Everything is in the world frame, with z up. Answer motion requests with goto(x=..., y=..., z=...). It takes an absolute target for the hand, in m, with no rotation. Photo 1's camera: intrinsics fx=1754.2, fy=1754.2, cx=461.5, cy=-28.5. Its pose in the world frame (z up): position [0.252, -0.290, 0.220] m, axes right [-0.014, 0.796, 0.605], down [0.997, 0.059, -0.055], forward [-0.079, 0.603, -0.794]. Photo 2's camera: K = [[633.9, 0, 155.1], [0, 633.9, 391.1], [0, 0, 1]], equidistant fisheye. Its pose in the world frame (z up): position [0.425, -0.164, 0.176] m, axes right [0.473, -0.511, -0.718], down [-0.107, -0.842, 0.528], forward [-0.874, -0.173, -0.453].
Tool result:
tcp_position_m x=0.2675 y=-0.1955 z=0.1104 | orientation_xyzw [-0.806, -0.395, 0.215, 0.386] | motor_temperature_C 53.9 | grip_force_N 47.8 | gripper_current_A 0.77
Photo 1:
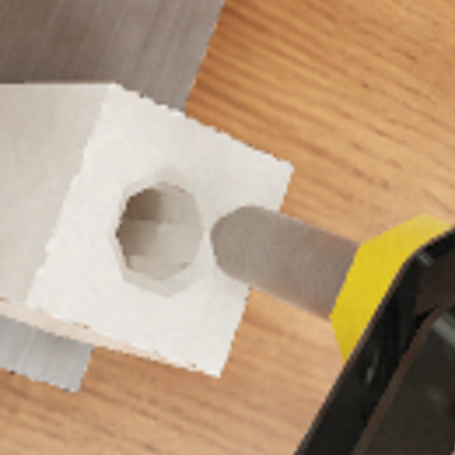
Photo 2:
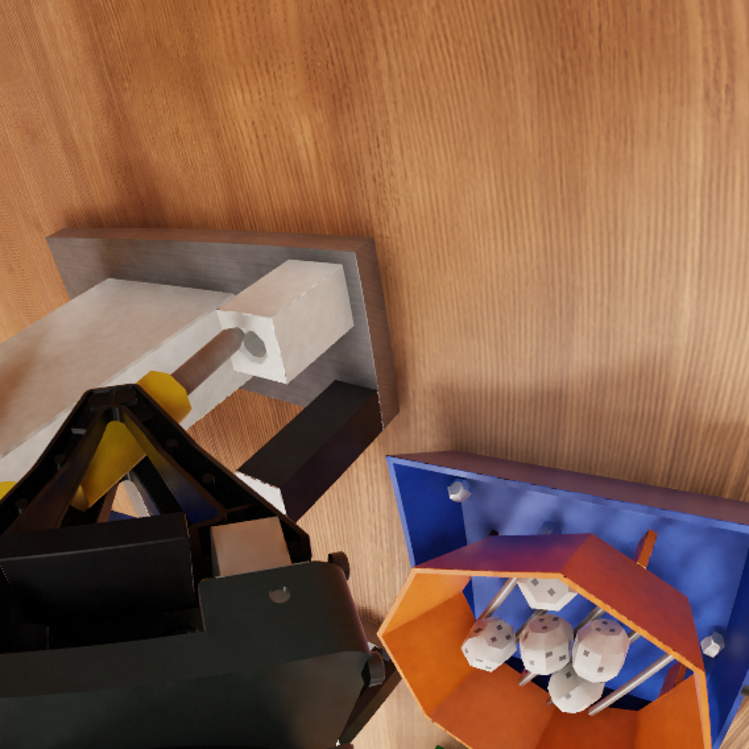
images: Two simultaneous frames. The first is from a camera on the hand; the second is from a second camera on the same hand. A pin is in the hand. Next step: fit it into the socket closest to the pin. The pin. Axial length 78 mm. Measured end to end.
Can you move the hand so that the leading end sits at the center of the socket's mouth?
goto(x=0.2672, y=-0.2015, z=0.1087)
